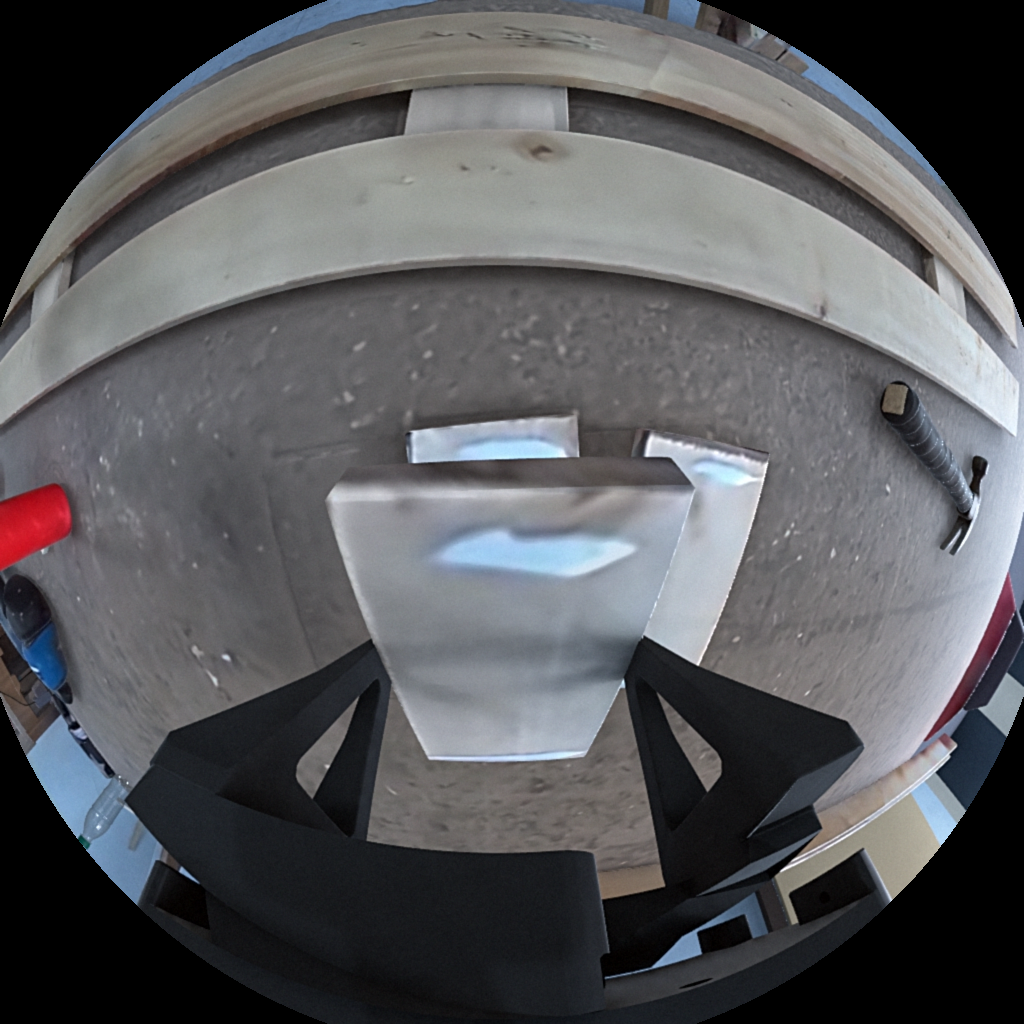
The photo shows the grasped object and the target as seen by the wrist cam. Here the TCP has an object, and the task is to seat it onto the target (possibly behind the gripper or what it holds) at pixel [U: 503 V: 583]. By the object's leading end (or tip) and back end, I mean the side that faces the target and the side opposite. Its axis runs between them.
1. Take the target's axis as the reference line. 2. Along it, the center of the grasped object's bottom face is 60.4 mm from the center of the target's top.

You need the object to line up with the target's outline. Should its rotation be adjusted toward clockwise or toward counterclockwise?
It should be adjusted toward counterclockwise.
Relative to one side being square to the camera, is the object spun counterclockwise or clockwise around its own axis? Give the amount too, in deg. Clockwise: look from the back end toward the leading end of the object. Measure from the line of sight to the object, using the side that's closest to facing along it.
clockwise, 0.4°
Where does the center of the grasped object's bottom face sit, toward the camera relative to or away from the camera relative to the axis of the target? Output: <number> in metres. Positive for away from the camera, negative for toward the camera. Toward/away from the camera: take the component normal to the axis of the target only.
-0.0024
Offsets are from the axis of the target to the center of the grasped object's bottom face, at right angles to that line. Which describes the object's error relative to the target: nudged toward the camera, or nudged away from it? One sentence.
It's nudged toward the camera.
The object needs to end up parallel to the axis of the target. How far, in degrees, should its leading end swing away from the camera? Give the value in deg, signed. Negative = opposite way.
+16.9
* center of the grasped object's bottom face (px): (505, 657)
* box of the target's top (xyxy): [399, 414, 581, 698]
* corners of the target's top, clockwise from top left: (399, 431), (578, 414), (581, 688), (450, 698)
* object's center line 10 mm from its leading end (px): (505, 681)
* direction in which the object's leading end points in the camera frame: [-0.02, -0.56, 0.83]
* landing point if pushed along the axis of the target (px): (504, 578)
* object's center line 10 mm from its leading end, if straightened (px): (506, 675)
